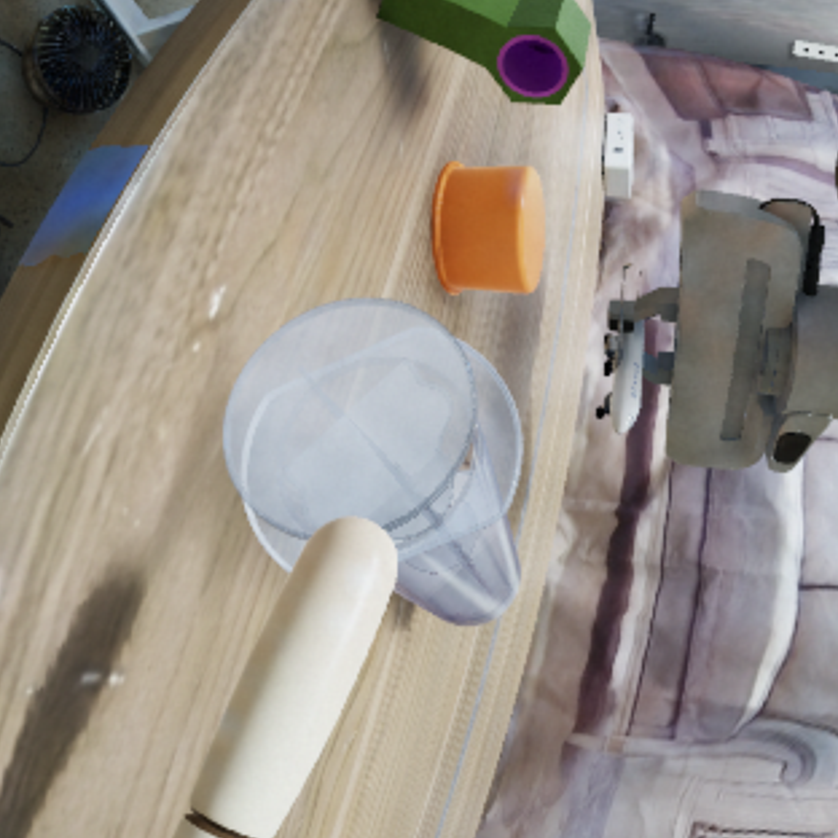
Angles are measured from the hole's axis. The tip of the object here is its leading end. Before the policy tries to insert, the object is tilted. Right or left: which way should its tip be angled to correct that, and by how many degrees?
Left, 3 degrees
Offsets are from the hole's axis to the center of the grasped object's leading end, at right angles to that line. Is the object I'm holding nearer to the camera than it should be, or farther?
It's farther than it should be.
